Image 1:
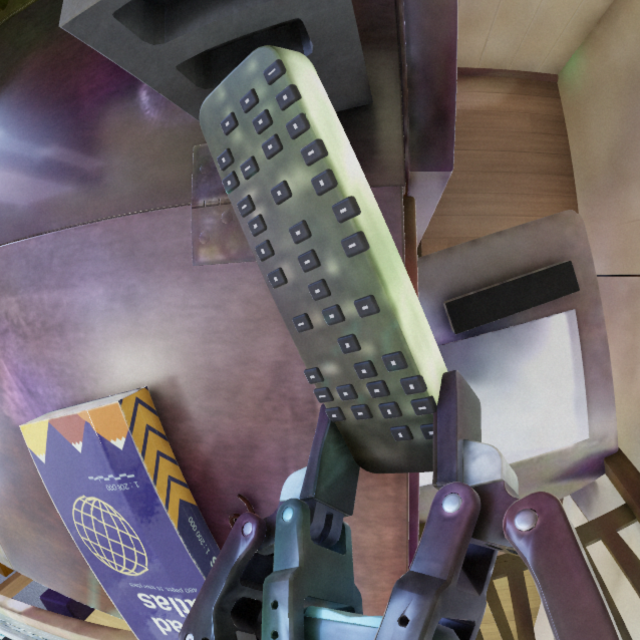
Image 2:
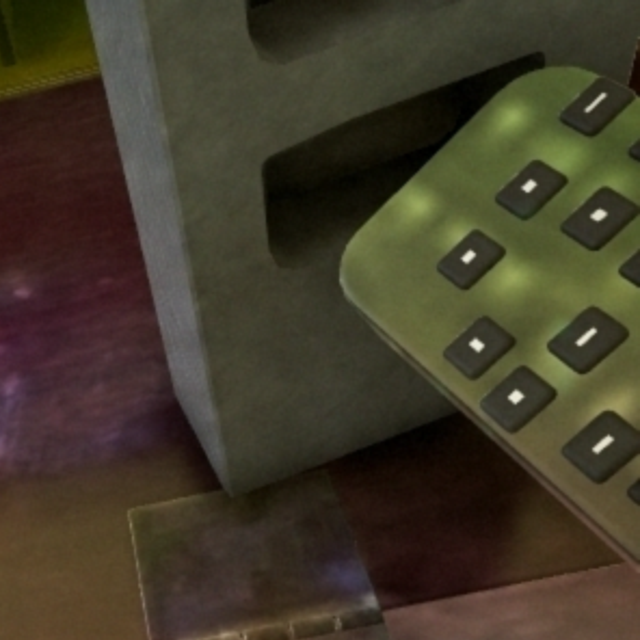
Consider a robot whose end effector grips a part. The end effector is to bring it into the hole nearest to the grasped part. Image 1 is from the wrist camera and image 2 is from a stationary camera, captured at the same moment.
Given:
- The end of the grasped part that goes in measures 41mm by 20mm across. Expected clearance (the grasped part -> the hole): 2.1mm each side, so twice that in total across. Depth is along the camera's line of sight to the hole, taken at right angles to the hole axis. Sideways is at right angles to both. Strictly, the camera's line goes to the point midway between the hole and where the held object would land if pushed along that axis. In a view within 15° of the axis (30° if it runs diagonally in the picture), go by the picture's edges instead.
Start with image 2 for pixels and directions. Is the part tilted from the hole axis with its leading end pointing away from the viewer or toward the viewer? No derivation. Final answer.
toward
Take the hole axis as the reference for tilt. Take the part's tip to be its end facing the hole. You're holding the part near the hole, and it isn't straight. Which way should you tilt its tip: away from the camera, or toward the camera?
away
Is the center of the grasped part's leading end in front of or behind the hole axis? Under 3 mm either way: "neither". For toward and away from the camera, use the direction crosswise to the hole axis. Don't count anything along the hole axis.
neither
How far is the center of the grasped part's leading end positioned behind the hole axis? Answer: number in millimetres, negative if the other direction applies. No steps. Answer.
-1.9
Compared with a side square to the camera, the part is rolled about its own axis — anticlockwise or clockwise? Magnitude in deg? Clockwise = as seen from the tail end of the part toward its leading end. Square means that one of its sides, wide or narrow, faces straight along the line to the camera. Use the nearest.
clockwise, 12°
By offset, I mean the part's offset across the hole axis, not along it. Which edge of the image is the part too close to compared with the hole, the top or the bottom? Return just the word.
top
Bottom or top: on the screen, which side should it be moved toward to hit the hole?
bottom
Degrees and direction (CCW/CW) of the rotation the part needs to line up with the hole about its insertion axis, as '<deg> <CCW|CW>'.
28 CW
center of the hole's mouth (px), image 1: (246, 56)
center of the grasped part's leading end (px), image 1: (246, 76)
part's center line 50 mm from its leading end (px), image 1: (303, 207)
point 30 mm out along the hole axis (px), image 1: (256, 129)
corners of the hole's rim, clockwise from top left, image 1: (171, 65), (300, 16), (316, 54), (203, 92)
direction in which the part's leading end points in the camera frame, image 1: [-0.40, -0.90, -0.18]
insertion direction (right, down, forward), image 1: [-0.21, -0.97, -0.09]
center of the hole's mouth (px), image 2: (402, 169)
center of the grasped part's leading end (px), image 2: (439, 190)
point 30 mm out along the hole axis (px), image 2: (529, 283)
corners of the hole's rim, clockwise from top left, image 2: (259, 152), (548, 47), (525, 184), (271, 279)
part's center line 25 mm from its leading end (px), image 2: (585, 293)
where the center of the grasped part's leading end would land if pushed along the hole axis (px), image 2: (401, 157)
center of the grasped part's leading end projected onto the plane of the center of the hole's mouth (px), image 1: (243, 53)
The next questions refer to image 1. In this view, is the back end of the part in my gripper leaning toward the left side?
No
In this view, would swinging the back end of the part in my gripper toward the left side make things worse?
No
